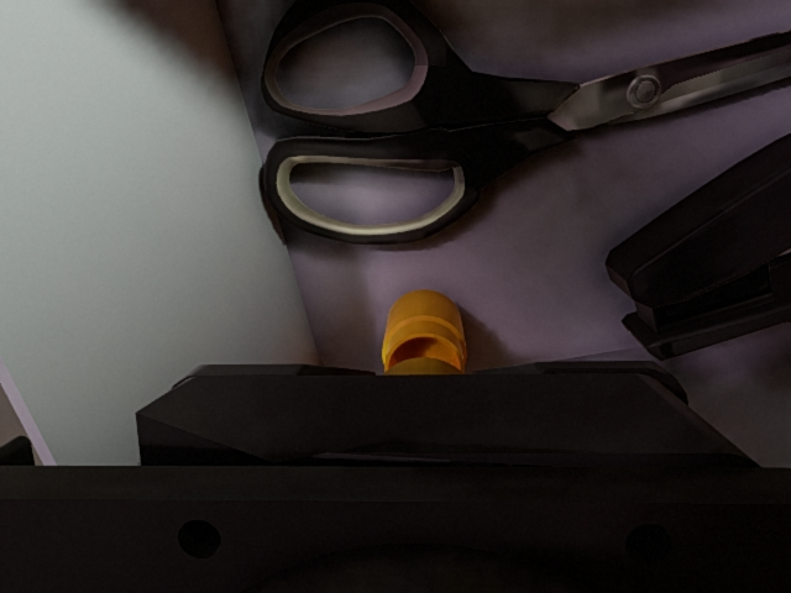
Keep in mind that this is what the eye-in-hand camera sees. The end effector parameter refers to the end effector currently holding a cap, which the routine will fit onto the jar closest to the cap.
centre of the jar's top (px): (424, 369)
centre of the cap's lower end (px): (423, 405)
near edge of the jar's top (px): (424, 332)
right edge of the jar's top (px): (464, 369)
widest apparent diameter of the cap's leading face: 105 px
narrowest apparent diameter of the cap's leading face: 93 px
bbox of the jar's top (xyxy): [384, 333, 464, 404]
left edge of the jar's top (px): (384, 369)
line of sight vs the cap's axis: 30°
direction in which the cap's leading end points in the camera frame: [0.05, -0.31, 0.95]
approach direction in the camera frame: [0.05, -0.34, 0.94]
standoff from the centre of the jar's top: 19.8 mm
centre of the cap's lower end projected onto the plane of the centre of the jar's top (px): (423, 370)
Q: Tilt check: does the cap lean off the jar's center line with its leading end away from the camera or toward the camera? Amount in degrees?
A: away, 2°
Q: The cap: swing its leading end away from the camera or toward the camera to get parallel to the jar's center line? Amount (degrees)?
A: toward, 2°
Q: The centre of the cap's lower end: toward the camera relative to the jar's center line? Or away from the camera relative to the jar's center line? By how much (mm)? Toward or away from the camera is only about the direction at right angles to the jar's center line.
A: away, 0.4 mm
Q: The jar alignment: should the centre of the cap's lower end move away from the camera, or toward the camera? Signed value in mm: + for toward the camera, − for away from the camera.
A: 0.4
